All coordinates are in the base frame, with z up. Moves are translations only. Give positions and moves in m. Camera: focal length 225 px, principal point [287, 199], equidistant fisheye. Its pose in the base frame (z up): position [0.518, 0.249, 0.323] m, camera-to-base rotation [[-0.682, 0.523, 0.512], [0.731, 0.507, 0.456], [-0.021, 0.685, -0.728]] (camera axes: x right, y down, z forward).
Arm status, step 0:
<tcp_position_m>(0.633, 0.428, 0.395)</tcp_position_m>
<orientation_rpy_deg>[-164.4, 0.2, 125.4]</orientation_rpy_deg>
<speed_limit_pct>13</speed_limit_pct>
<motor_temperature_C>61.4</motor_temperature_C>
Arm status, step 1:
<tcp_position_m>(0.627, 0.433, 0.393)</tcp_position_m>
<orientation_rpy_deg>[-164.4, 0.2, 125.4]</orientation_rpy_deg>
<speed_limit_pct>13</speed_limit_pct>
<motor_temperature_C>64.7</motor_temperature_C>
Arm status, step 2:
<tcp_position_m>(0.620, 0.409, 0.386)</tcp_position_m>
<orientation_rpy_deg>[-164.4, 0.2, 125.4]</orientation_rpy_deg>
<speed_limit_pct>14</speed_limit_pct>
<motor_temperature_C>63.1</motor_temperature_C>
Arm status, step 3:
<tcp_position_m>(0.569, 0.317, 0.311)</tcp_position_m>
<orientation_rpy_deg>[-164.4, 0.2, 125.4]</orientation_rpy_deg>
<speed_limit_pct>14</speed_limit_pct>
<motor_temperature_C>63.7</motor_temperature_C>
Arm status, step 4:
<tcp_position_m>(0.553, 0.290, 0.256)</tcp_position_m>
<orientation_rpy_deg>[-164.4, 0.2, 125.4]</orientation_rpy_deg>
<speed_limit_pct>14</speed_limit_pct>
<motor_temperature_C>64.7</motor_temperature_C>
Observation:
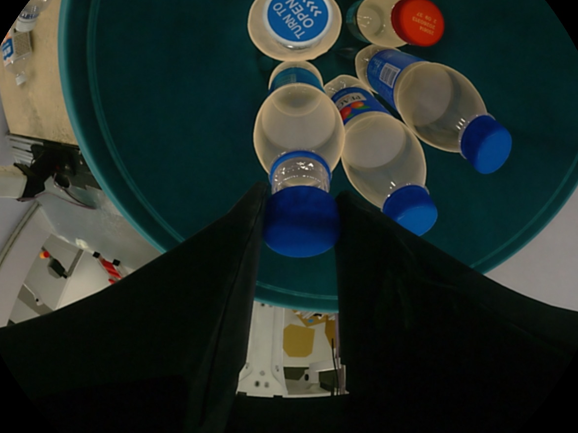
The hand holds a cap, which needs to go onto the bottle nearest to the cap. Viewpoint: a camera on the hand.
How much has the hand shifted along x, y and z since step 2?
(-0.067, -0.119, -0.130)

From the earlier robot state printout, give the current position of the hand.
(0.553, 0.290, 0.256)

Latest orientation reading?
[-164.4, 0.2, 125.4]

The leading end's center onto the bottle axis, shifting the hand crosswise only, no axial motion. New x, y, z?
(0.554, 0.292, 0.256)
